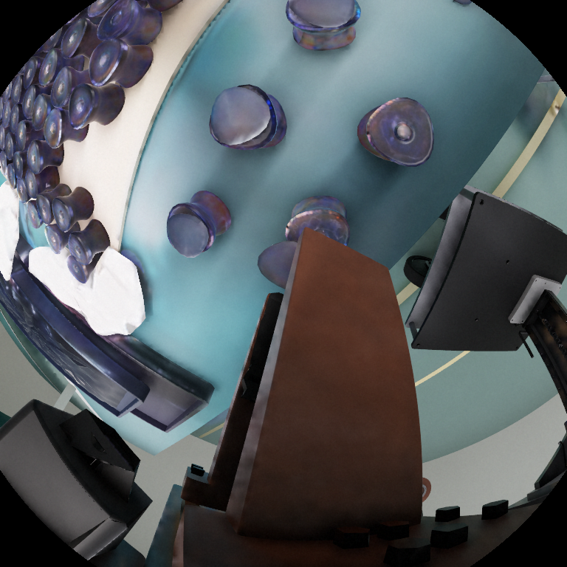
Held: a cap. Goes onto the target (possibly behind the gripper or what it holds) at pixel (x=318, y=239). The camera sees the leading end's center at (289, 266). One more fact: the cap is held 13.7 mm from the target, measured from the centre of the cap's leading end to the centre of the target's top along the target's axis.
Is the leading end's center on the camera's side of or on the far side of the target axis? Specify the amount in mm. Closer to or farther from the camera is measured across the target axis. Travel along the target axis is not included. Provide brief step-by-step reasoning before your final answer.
Leading end at (289, 266), target at (318, 239)
Gap along the axis ≈ 13.7 mm
Pushed straight on, it lands at (295, 247)
Its miss has a component of 12.4 px away from the camera
Scale that way ≈ 2.48 px/mm
Offset = 12.4 / 2.48 = 5.0 mm
=> 5.0 mm to the far side

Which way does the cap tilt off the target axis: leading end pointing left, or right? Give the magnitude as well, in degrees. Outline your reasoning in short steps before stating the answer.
Leading end at (289, 266)
10 mm back along its center line: (281, 287)
If it were straight, that would be at (284, 284)
The difference has a component of 3.0 px left
At about 3.51 px/mm, that's 3.0 / 3.51 = 0.9 mm
Its tail end leans asin(0.9 / 10) = 5° that way, so its leading end points right
=> 5° right

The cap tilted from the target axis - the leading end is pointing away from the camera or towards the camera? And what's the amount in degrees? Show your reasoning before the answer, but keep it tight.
Leading end at (289, 266)
10 mm back along its center line: (281, 287)
If it were straight, that would be at (284, 284)
The difference has a component of 3.8 px away from the camera
At about 2.81 px/mm, that's 3.8 / 2.81 = 1.4 mm
Its tail end leans asin(1.4 / 10) = 8° that way, so its leading end points towards the camera
=> 8° towards
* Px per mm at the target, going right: 2.8
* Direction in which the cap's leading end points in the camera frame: [0.26, -0.66, 0.71]
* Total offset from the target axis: 9.1 mm
